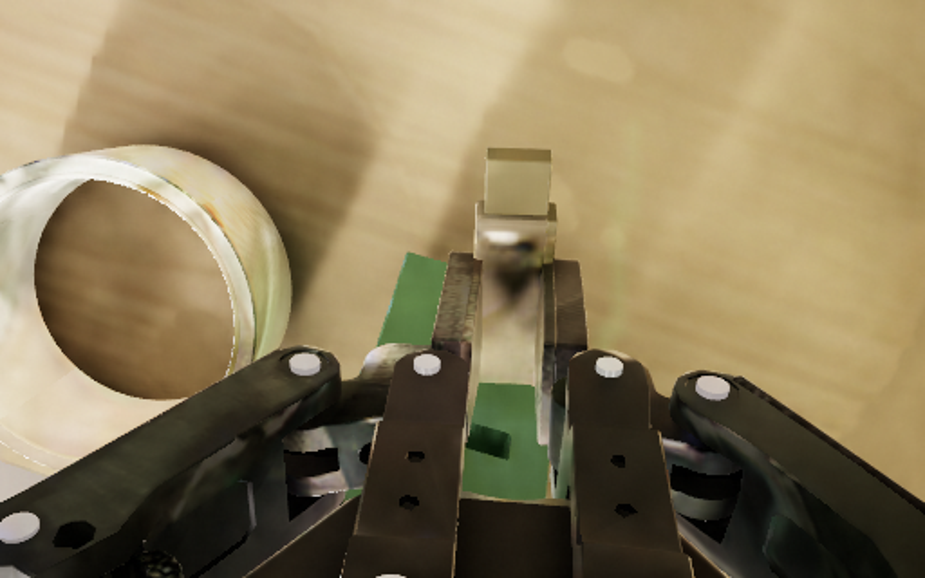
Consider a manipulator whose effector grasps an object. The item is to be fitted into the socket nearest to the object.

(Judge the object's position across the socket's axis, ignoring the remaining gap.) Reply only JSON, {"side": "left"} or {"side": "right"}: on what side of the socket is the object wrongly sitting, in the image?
{"side": "right"}
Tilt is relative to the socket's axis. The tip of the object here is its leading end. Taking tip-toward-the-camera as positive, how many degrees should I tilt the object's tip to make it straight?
4 degrees
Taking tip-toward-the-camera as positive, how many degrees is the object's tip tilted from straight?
-4 degrees
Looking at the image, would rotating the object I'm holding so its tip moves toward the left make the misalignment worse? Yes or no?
No
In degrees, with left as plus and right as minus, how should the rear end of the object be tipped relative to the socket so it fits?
-12°
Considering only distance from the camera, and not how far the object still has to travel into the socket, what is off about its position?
It is too far from the camera
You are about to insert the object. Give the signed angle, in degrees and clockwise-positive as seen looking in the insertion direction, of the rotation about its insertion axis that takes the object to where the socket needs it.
+7°
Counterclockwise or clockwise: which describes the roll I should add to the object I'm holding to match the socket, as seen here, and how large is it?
Clockwise, 7°.
